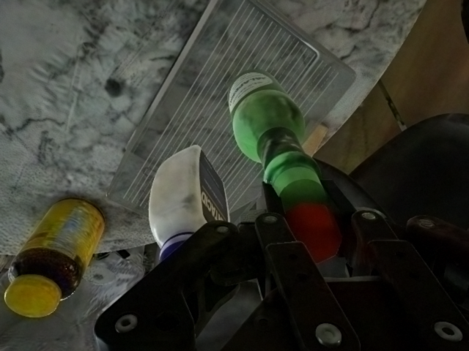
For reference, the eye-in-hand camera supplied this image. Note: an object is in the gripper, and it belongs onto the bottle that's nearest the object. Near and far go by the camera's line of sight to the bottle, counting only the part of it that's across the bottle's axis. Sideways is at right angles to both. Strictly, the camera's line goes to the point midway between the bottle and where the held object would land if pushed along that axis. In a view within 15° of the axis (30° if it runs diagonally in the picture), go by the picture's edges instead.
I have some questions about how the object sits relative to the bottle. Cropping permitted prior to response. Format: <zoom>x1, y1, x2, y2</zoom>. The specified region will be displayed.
<zoom>260, 170, 360, 270</zoom>
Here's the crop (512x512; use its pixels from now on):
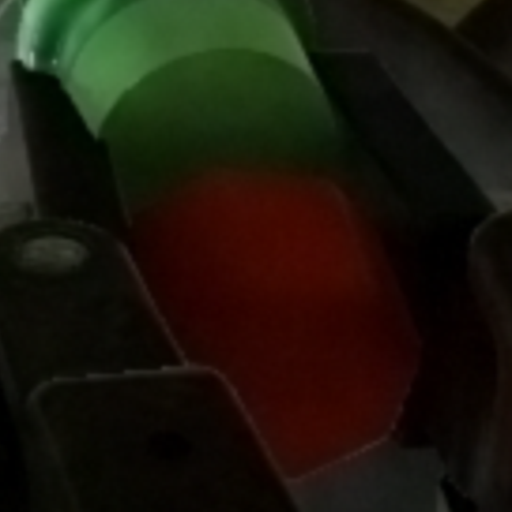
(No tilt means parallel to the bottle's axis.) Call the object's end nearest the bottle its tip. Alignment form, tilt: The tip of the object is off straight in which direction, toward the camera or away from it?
The tip is off straight by 5° toward the camera.
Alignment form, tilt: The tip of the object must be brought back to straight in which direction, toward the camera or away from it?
The tip must be brought back 5° away from the camera.
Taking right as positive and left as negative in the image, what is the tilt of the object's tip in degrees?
6°
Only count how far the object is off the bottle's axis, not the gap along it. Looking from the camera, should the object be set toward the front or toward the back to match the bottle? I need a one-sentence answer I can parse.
It should be set toward the front.
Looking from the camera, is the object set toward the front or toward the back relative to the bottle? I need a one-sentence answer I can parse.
It is set toward the back.
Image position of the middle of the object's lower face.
x=241, y=274
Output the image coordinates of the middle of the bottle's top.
x=214, y=155
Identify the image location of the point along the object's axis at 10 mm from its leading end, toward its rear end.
x=265, y=361
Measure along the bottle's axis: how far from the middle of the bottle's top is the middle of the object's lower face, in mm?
8.1 mm
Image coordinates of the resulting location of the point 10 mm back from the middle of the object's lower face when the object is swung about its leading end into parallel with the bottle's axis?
x=274, y=349
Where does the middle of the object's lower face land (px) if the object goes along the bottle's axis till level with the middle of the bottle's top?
x=217, y=219
